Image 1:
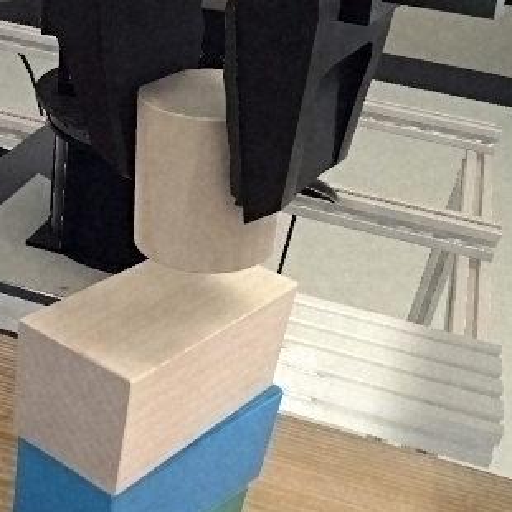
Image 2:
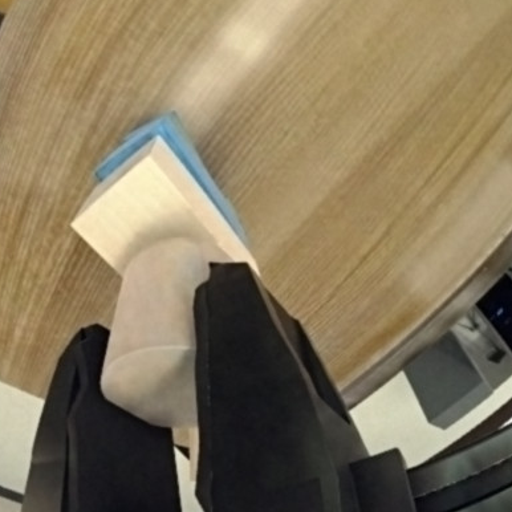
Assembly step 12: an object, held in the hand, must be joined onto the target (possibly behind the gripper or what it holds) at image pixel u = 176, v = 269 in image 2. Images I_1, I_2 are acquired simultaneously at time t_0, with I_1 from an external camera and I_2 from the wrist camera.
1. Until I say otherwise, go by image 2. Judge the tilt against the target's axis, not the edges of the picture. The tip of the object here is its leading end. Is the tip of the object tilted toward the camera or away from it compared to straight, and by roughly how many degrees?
Toward the camera, 5°
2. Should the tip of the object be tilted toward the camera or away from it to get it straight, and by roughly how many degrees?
Away from the camera, 5°
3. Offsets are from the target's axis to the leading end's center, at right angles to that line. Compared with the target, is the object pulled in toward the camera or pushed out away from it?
Pulled in
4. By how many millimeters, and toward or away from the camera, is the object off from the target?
5.0 mm toward the camera.
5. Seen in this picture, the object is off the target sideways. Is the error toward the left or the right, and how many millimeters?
Toward the right, 1.8 mm
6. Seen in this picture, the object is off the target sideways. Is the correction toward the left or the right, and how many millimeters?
Toward the left, 1.8 mm
